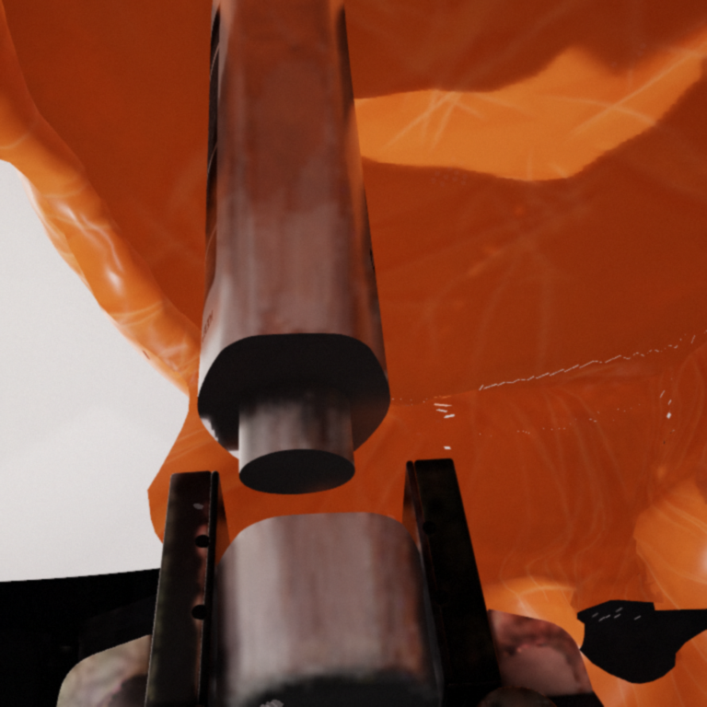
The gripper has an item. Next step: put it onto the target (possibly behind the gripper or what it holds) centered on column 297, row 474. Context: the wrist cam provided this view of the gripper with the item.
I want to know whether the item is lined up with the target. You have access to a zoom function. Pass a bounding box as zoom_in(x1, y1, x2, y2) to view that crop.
zoom_in(120, 287, 540, 707)
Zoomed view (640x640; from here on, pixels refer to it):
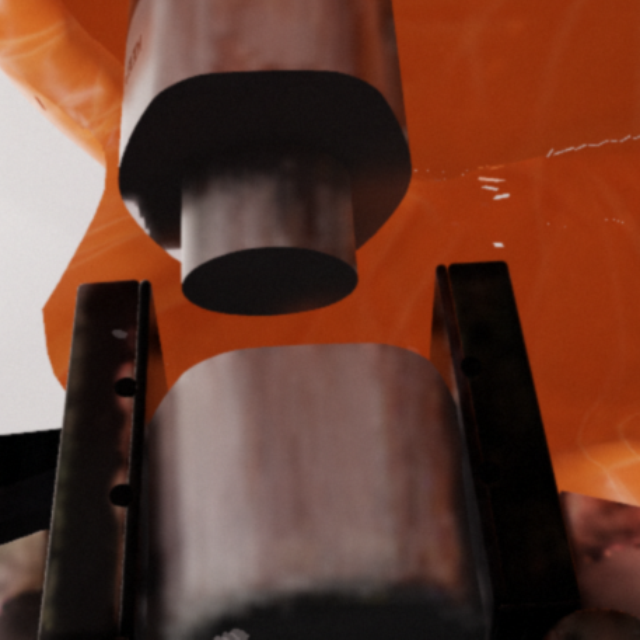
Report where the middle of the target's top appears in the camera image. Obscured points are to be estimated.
[270, 285]
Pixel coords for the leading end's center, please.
[302, 451]
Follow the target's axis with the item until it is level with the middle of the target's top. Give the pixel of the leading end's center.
[294, 294]
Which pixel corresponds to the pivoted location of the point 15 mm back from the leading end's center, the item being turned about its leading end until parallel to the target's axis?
[310, 614]
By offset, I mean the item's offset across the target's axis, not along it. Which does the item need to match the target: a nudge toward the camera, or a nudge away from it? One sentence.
It needs a nudge toward the camera.
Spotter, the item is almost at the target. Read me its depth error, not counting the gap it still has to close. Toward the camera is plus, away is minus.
-3 mm
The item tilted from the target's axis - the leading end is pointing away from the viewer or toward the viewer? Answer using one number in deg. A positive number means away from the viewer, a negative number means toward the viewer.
7
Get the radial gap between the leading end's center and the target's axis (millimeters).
4 mm
